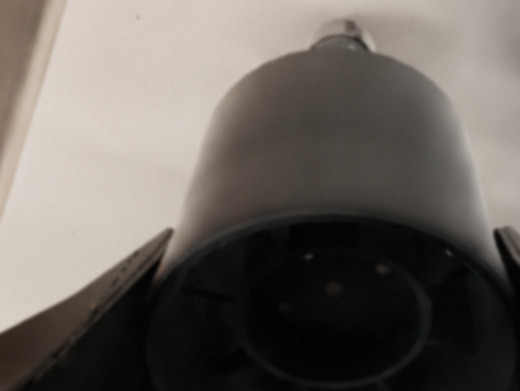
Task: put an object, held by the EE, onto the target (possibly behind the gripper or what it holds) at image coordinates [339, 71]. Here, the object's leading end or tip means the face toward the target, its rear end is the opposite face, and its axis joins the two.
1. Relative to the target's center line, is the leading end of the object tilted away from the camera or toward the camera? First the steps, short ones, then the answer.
If it were straight, the object would be seen about 21° from end-on
It's seen about 35° from end-on
Its rear end leans 35 - 21 = 14° away from the camera, so its leading end points toward the camera
Final answer: toward
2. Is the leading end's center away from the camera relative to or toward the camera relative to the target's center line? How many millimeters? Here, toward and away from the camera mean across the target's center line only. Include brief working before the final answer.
Leading end at [336, 167], target at [339, 71]
Gap along the axis ≈ 42.9 mm
Pushed straight on, it lands at [339, 103]
Its miss has a component of 32.3 px away from the camera
Scale that way ≈ 4.03 px/mm
Offset = 32.3 / 4.03 = 8.0 mm
Final answer: away, 8.0 mm
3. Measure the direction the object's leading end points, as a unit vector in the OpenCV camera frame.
[-0.01, -0.57, 0.82]
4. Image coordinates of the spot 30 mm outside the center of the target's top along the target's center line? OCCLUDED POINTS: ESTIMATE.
[338, 108]
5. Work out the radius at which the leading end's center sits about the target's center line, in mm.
8.0 mm
